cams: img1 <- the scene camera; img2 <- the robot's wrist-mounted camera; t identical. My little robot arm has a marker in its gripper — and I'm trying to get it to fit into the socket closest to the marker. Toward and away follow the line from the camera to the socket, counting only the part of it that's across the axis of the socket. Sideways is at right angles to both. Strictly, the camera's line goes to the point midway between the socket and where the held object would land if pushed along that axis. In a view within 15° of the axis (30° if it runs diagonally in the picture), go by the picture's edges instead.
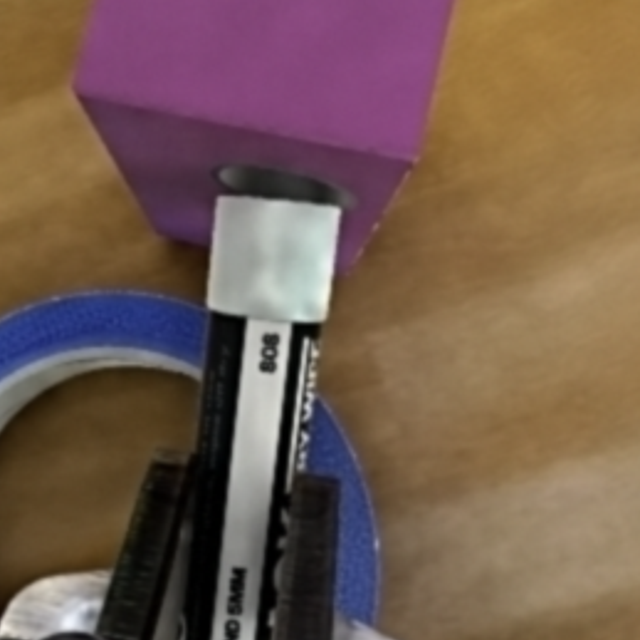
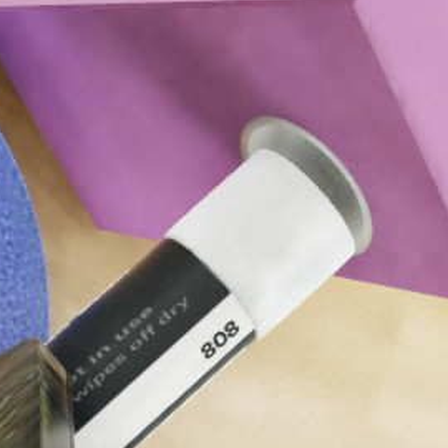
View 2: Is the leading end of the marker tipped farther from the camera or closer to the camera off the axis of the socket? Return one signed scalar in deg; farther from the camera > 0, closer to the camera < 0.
-14
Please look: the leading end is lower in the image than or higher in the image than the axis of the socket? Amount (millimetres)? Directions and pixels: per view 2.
lower, 1.5 mm
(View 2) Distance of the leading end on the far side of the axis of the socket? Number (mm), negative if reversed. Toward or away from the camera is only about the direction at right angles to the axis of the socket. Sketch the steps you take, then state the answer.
View 2: leading end at (306, 201), socket at (304, 187)
View 1: leading end at (278, 201), socket at (283, 189)
Let g be the gap along the axis, d the offset away from view 2's camera, and s the offset downward in view 2
s ≈ 1.5 mm
In view 2 it looks 1.0 mm out along the axis: 0.88 g + 0.48 d = 1.0
In view 1 it looks -0.3 mm across the axis (right is positive): 0.53 d + 0.85 s = -0.3
Solving: g = 2.8 mm, d = -3.0 mm
Answer: -3.0
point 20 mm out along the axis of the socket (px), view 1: (252, 316)
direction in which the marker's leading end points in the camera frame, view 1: [0.10, -0.99, -0.12]
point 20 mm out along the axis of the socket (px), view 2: (200, 280)
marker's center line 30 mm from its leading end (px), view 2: (133, 357)
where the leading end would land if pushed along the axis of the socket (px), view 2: (320, 188)
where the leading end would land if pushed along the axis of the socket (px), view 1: (282, 183)
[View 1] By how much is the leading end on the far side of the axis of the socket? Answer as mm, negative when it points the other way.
-3.3
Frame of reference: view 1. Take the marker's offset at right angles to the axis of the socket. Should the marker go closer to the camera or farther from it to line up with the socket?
Farther
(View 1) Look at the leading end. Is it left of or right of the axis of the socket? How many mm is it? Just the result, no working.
left, 0.3 mm
